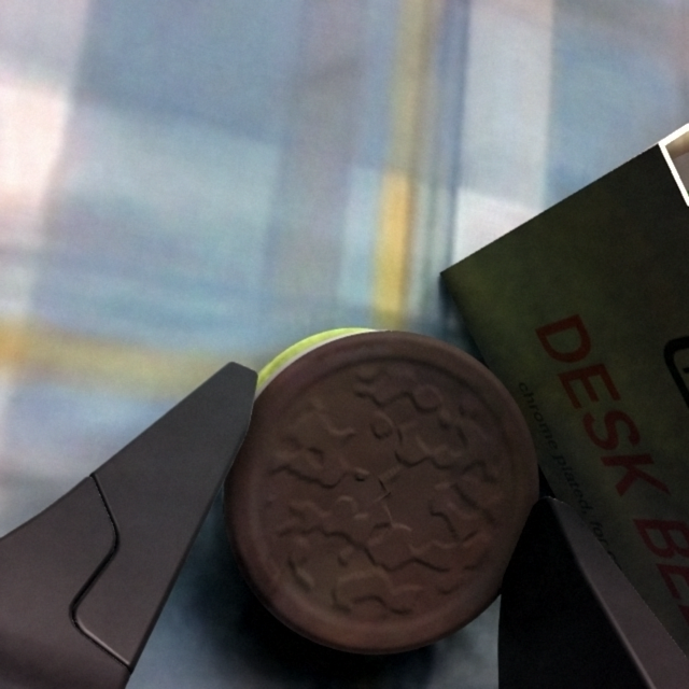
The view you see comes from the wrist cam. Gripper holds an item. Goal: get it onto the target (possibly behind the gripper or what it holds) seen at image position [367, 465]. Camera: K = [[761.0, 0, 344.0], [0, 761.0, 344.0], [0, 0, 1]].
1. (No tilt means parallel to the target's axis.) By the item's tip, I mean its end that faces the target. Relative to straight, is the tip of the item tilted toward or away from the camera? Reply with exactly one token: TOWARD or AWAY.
AWAY
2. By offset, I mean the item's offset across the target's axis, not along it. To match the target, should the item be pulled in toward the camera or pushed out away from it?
Pushed out
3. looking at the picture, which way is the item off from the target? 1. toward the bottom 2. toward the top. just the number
1
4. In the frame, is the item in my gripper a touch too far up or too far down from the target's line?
down
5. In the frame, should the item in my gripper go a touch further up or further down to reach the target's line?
up
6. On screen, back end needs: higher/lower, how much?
Higher, 12.3°
